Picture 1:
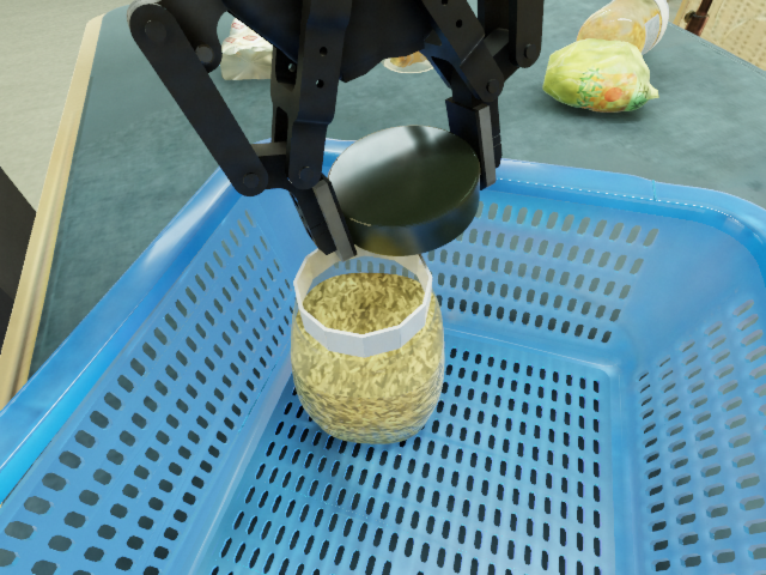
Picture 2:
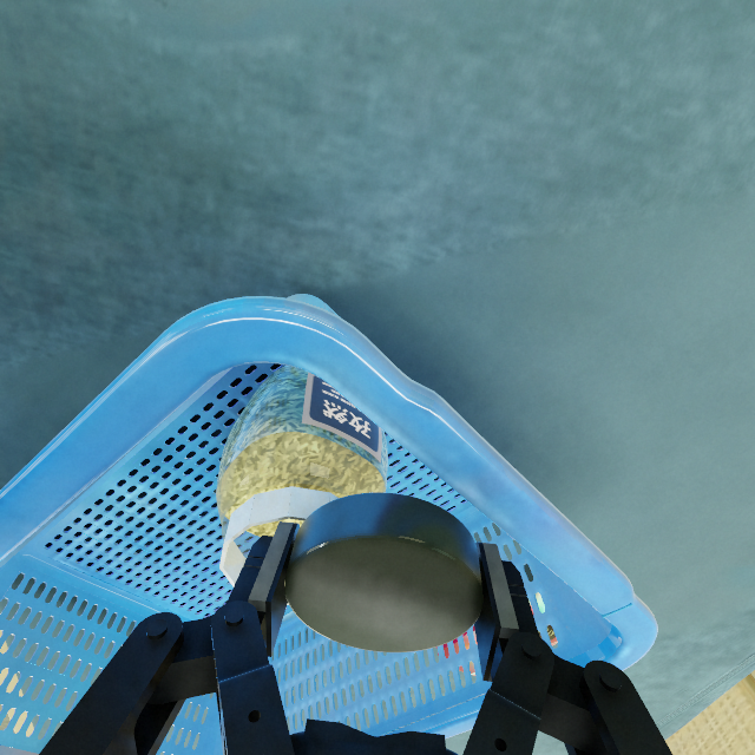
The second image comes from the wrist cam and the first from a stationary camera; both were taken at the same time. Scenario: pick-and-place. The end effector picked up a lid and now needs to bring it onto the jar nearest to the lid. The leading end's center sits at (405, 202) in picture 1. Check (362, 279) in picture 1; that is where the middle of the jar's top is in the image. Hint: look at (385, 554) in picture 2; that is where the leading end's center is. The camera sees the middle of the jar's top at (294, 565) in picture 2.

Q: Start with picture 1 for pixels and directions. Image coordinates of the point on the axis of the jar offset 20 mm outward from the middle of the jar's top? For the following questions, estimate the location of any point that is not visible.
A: (359, 245)
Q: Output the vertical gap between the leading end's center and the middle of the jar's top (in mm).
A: 11.2
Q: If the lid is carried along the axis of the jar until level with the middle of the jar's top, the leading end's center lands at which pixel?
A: (405, 221)
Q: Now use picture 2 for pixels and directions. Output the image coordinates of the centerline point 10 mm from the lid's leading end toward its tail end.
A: (383, 580)
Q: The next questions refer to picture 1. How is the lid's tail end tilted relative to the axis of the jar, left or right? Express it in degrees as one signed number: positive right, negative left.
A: -7
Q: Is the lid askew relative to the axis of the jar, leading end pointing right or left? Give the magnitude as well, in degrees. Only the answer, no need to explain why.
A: 7° right
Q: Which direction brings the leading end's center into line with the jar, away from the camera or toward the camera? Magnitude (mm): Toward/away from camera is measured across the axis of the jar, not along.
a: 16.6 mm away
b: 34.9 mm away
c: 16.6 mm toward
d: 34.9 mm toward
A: d
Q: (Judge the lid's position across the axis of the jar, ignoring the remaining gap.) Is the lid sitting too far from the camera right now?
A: Yes
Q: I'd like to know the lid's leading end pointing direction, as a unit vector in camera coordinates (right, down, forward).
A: [0.15, 0.59, 0.79]
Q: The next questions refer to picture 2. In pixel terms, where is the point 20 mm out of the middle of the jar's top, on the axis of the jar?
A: (288, 615)
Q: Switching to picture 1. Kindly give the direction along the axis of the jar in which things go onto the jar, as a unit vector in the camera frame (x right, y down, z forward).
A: [0.03, 0.64, 0.76]
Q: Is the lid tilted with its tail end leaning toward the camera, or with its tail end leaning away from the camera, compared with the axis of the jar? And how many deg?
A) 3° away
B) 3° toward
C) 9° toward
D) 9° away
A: B
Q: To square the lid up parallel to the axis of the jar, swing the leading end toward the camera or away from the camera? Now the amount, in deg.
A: 3° toward
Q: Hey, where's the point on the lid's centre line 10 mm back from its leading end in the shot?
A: (403, 184)
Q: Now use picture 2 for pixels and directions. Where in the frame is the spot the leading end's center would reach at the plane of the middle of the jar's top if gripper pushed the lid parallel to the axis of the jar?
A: (383, 528)
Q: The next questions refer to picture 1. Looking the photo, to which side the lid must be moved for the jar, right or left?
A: Left
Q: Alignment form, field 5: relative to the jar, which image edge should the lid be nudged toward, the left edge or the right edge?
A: Left edge
